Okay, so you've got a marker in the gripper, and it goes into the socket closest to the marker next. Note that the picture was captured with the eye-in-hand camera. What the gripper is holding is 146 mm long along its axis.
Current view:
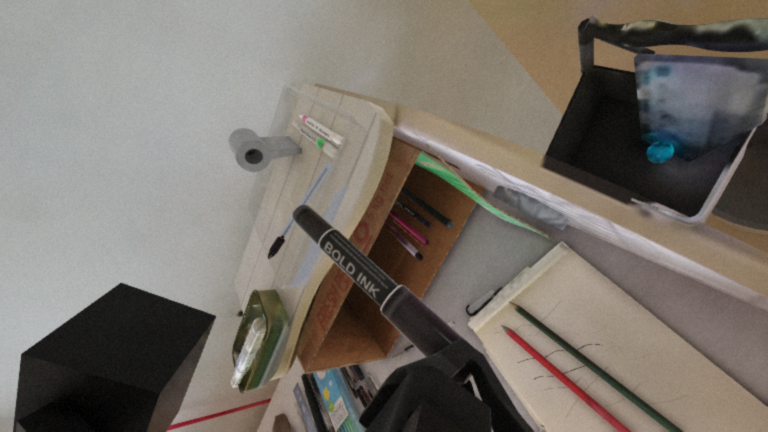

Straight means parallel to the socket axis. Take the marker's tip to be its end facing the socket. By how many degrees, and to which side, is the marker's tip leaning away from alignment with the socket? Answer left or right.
15 degrees, left
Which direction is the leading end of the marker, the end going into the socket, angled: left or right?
left
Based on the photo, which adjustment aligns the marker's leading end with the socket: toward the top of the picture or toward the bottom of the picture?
down
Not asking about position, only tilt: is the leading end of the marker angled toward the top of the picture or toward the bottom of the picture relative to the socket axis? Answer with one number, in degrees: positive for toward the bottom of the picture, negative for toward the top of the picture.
-13
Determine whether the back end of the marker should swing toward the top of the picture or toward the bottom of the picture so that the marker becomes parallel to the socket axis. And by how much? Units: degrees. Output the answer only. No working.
13° up
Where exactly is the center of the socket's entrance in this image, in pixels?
(254, 156)
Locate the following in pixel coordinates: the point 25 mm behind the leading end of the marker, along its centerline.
(321, 231)
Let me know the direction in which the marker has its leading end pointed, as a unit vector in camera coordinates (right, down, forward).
[-0.72, -0.56, 0.42]
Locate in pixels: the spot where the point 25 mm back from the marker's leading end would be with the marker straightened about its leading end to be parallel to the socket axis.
(312, 228)
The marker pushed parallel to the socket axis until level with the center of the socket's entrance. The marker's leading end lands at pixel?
(255, 149)
